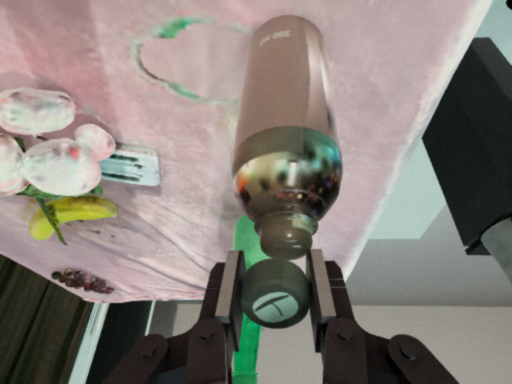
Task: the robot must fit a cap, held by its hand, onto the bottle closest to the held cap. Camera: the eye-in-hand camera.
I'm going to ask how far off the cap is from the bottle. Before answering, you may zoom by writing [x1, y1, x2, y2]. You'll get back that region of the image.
[220, 210, 330, 320]
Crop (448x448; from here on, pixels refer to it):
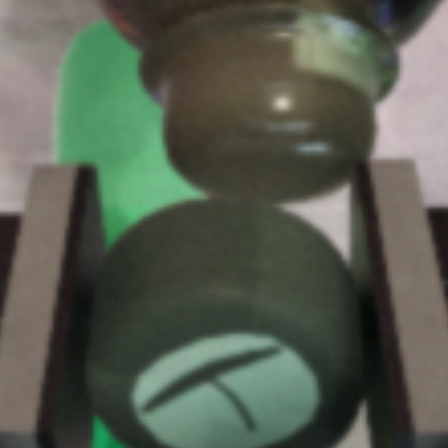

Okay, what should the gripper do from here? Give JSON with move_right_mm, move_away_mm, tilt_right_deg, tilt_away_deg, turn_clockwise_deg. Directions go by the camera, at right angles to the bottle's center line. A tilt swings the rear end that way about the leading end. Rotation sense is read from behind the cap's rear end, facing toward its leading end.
{"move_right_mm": 5.2, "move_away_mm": 0.2, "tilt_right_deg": -1, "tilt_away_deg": 27, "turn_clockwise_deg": 0}
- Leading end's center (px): [226, 289]
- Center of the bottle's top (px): [269, 180]
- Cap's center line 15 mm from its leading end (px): [227, 395]
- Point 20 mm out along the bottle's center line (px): [273, 349]
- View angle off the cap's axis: 44°
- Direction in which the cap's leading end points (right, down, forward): [0.05, -0.47, 0.88]
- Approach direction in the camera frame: [0.03, -0.81, 0.58]
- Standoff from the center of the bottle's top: 13.4 mm
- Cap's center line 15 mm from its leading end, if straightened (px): [226, 428]
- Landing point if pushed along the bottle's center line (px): [225, 179]
